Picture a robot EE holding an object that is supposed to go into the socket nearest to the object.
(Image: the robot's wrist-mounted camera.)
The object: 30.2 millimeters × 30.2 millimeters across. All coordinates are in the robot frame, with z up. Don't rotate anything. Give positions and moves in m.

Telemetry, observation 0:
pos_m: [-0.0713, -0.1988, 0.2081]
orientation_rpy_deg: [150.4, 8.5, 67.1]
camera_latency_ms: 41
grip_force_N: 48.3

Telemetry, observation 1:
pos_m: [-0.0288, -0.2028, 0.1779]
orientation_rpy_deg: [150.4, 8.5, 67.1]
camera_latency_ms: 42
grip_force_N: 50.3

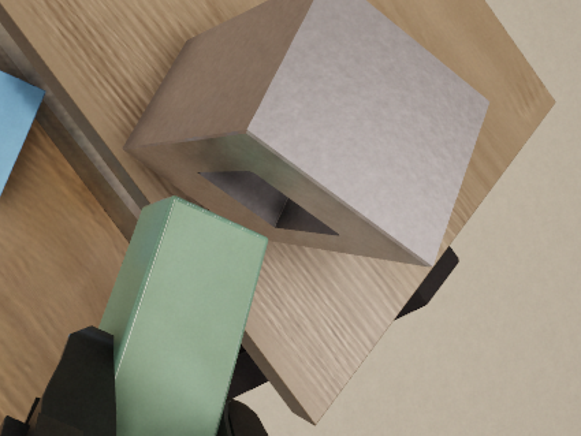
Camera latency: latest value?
42 ms

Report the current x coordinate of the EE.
-0.0288
